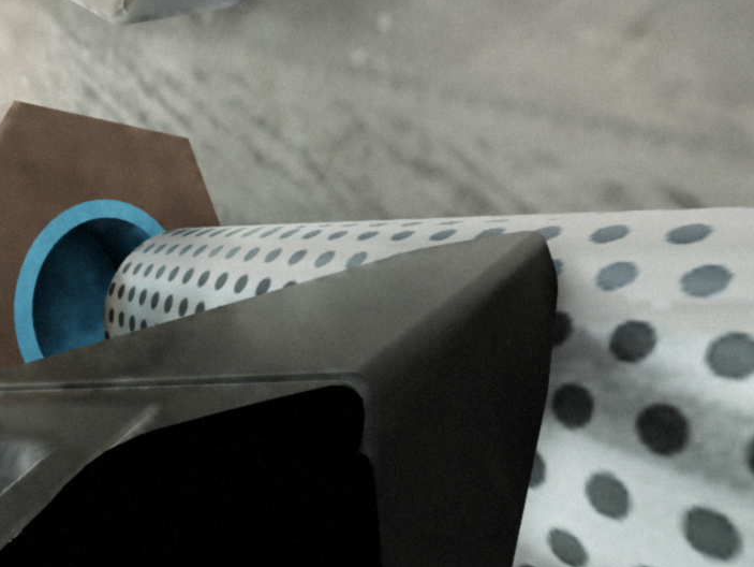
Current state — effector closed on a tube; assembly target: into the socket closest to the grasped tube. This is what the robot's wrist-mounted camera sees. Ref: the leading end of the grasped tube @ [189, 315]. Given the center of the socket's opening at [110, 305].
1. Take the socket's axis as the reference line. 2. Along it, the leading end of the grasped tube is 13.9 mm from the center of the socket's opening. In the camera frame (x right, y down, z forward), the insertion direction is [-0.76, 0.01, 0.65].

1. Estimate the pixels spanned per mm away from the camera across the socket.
4.2
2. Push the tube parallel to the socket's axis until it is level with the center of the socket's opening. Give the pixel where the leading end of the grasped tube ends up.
[141, 312]
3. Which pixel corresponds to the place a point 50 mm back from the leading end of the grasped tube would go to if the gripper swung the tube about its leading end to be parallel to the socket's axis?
[439, 332]
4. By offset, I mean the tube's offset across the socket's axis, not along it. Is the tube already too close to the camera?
No
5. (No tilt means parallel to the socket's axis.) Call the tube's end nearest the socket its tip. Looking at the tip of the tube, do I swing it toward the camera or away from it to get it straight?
Toward
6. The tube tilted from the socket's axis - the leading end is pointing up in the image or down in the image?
Up
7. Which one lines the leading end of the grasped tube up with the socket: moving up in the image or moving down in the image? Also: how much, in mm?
Up, 1 mm
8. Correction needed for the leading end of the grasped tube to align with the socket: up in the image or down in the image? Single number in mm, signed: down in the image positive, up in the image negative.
-1
